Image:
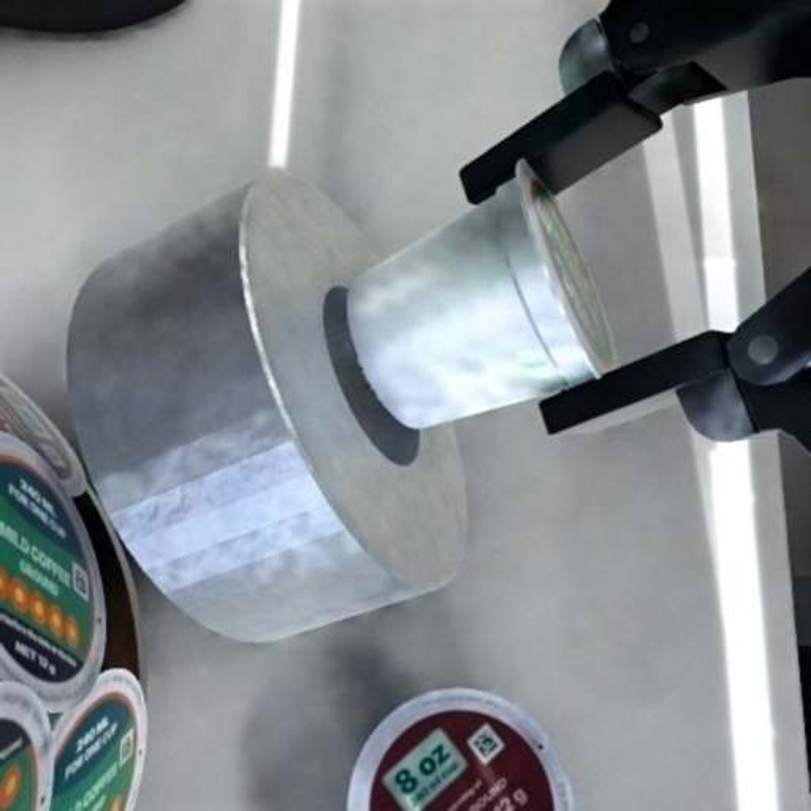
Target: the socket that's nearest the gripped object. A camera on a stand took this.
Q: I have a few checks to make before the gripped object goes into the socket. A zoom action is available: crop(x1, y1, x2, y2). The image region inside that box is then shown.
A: crop(260, 180, 640, 560)
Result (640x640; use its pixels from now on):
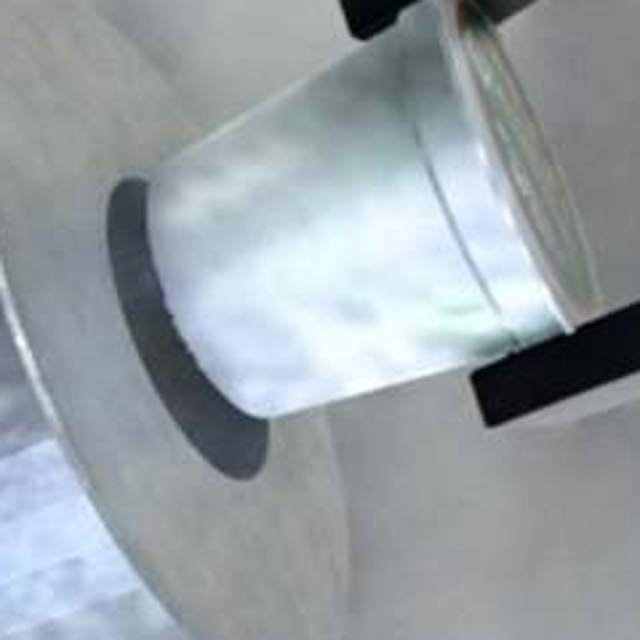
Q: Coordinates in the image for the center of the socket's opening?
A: [193, 327]
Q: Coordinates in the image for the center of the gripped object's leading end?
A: [211, 293]
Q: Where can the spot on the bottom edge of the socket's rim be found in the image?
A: [256, 475]
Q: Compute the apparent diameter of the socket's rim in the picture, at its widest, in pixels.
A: 326
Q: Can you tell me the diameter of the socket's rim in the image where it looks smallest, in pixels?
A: 110
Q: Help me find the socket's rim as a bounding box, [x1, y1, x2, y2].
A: [107, 178, 268, 480]
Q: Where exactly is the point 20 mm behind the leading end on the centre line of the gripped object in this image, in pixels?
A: [346, 236]
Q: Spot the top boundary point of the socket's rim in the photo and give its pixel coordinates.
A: [129, 177]
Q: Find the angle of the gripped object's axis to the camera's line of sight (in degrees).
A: 68
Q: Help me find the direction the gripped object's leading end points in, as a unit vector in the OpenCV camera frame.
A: [-0.86, 0.34, 0.38]
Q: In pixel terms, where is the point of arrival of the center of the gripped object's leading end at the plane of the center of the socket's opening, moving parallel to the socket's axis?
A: [197, 299]
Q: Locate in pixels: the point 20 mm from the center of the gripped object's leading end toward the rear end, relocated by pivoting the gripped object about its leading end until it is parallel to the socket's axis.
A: [348, 235]
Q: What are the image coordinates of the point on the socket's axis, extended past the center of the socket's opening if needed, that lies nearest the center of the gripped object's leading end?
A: [207, 321]
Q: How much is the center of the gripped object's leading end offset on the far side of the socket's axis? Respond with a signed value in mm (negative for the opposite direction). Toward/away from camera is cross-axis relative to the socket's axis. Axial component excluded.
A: 5.8
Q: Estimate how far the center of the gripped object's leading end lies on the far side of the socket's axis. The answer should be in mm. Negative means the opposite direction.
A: 5.8
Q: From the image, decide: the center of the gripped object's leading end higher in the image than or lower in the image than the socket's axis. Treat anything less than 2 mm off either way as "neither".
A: Higher
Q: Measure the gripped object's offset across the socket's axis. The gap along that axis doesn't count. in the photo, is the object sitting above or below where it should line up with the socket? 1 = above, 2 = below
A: 1
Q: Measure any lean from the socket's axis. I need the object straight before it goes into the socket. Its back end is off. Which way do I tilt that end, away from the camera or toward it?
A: Away from the camera.
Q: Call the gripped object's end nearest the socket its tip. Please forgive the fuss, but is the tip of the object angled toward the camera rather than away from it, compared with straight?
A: No
